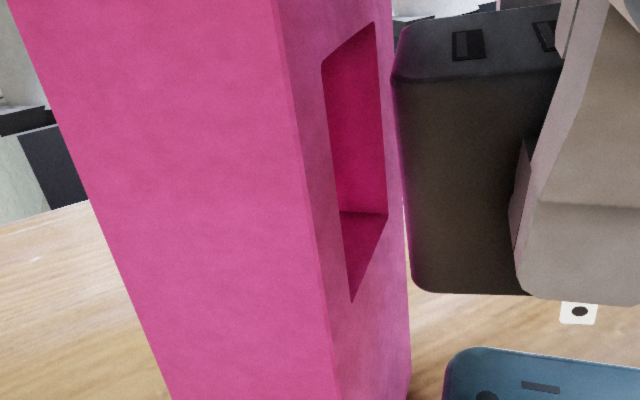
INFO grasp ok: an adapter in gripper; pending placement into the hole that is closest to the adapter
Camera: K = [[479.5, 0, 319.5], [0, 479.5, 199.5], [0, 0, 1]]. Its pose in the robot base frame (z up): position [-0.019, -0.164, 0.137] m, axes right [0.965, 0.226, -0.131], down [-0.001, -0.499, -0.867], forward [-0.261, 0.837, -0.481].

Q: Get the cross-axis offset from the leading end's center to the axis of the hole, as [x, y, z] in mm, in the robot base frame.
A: [0.0, 0.0, -0.2]

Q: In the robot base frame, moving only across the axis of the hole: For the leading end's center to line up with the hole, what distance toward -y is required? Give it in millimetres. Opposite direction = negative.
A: 0.0

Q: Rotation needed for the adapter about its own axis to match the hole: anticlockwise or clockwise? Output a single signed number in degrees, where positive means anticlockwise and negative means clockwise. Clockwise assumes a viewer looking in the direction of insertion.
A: -7

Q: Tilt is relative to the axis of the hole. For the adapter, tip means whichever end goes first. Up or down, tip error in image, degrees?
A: Down 4°

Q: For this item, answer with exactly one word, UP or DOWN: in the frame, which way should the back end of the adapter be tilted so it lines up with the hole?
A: DOWN

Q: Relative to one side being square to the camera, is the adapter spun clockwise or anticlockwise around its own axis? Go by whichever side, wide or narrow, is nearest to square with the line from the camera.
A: anticlockwise

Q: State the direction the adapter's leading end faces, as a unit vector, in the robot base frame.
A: [-1.00, 0.00, -0.03]

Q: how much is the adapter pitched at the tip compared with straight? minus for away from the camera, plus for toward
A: +5°

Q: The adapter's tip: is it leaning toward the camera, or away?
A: toward

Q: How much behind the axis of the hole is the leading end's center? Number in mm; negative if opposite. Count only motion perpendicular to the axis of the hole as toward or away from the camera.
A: -0.1

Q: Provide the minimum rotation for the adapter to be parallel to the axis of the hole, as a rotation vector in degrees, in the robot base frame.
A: [0, 2, -6]

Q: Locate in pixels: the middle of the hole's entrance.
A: (363, 159)

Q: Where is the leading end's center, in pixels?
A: (405, 159)

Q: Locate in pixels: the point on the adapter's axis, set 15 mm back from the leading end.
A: (488, 155)

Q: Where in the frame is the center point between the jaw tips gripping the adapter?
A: (544, 187)

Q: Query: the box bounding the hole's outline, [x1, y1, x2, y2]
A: [319, 18, 388, 305]

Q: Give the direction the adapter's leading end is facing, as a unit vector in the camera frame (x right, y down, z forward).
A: [-0.96, 0.03, 0.28]

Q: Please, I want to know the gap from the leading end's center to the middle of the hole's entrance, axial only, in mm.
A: 8.3 mm

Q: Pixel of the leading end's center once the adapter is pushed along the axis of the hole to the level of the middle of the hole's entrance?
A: (363, 158)

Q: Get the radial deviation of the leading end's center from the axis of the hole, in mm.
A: 0.2 mm
